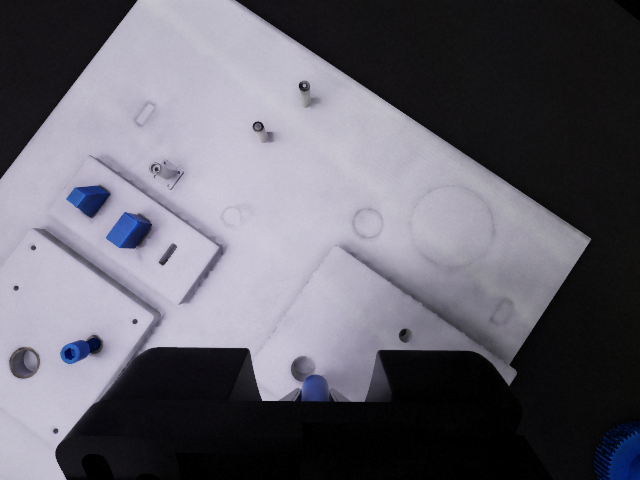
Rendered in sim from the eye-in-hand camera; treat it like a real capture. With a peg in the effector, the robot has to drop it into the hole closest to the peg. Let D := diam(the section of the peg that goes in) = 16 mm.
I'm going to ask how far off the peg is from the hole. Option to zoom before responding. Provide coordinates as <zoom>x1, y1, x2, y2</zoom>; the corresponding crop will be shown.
<zoom>260, 340, 360, 440</zoom>
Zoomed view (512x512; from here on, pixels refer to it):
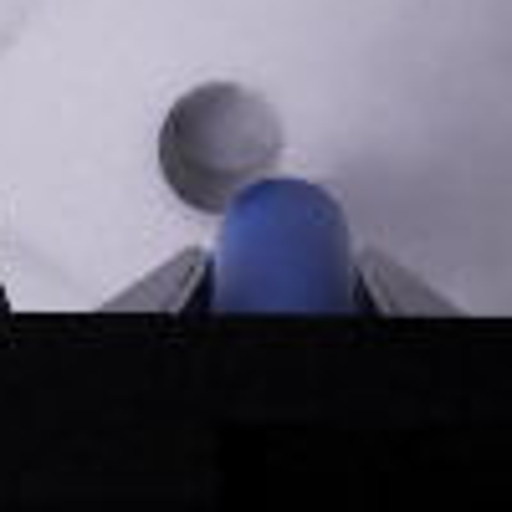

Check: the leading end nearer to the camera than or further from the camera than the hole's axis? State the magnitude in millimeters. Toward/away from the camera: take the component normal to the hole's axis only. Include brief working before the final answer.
Leading end at [283, 246], hole at [223, 148]
Gap along the axis ≈ 19.5 mm
Pushed straight in, it lands at [286, 176]
Its miss has a component of 21.3 px further from the camera
Scale that way ≈ 7.79 px/mm
Offset = 21.3 / 7.79 = 2.7 mm
So: 2.7 mm further

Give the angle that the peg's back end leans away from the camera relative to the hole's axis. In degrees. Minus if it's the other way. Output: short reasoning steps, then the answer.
Leading end at [283, 246]
10 mm back along its center line: [282, 280]
If it were straight, that would be at [281, 289]
The difference has a component of 9.0 px nearer to the camera
At about 9.28 px/mm, that's 9.0 / 9.28 = 1.0 mm
Its back end leans asin(1.0 / 10) = 6° that way, so its leading end points further from the camera
So: -6
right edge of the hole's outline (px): [287, 155]
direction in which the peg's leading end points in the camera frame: [-0.01, 0.15, 0.99]
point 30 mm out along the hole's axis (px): [206, 258]
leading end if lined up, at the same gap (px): [213, 216]
